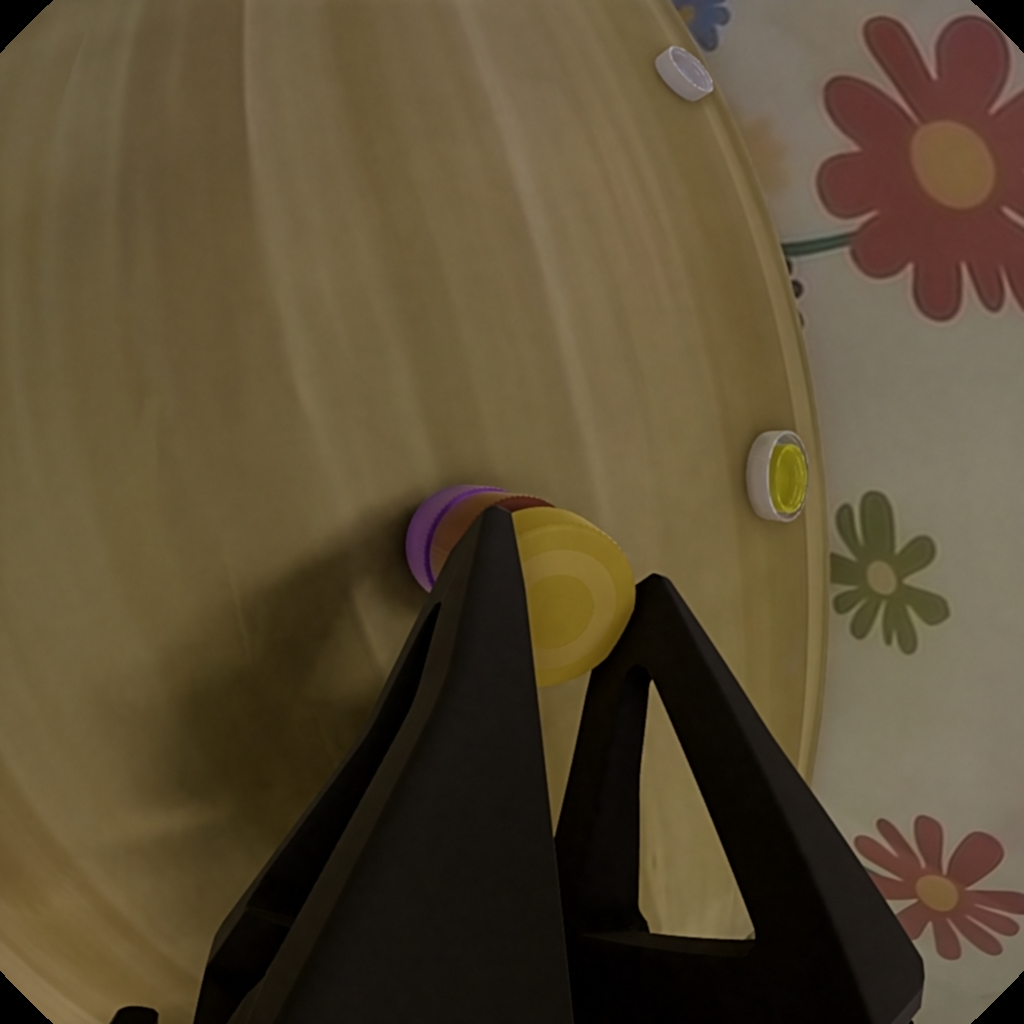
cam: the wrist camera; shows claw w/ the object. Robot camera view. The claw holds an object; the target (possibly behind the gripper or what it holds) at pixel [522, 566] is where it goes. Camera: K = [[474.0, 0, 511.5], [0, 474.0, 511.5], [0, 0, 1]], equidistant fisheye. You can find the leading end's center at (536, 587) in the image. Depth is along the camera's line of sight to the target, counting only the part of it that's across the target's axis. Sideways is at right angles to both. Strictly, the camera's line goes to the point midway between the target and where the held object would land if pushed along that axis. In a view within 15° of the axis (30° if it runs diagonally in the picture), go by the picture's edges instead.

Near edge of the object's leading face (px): (462, 555)
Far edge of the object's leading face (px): (600, 614)
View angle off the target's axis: 31 degrees
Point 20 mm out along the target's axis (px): (578, 587)
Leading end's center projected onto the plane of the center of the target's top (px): (502, 572)

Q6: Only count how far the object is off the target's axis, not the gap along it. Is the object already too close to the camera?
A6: Yes

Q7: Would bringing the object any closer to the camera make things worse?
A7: Yes

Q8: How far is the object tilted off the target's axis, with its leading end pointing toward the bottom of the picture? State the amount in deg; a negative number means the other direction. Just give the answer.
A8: -14

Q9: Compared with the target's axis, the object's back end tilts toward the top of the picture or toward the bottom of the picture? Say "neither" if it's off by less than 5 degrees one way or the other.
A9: Down

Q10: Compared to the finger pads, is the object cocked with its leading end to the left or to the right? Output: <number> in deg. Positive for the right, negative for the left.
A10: 0

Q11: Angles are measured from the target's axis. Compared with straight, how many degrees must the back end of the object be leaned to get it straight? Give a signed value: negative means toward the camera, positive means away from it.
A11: +8°

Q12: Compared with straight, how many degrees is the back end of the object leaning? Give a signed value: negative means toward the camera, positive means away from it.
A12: -8°
